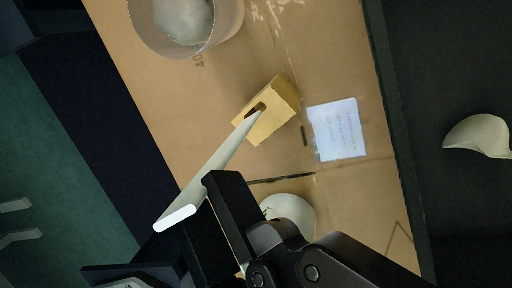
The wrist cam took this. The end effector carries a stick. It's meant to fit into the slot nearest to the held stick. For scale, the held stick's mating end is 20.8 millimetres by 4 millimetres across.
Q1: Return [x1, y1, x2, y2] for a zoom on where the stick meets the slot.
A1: [220, 60, 320, 160]
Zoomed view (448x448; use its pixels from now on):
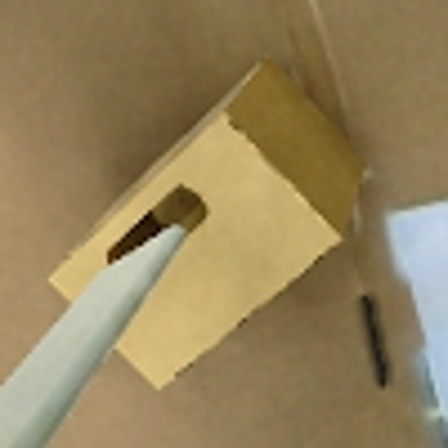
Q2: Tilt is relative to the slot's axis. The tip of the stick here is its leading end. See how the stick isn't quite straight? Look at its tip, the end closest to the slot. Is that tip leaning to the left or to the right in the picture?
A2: Left
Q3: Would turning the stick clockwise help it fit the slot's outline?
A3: No.
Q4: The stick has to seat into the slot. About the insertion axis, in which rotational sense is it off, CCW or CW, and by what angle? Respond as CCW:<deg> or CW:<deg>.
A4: CW:11
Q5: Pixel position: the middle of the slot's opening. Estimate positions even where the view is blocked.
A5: (156, 234)
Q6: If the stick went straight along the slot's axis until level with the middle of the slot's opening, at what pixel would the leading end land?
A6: (167, 221)
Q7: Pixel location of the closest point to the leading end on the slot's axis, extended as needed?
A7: (129, 271)
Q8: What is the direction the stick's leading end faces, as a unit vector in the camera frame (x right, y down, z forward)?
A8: [0.17, -0.33, 0.93]
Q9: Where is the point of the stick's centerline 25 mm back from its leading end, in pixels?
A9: (115, 292)
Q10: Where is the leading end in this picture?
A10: (141, 257)
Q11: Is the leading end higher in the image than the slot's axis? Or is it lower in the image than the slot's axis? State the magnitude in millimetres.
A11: 3.1 mm higher
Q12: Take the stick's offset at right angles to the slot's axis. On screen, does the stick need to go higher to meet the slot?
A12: No
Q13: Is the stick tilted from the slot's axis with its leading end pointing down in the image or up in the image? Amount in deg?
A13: 7° down
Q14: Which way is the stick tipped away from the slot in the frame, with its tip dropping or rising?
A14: dropping
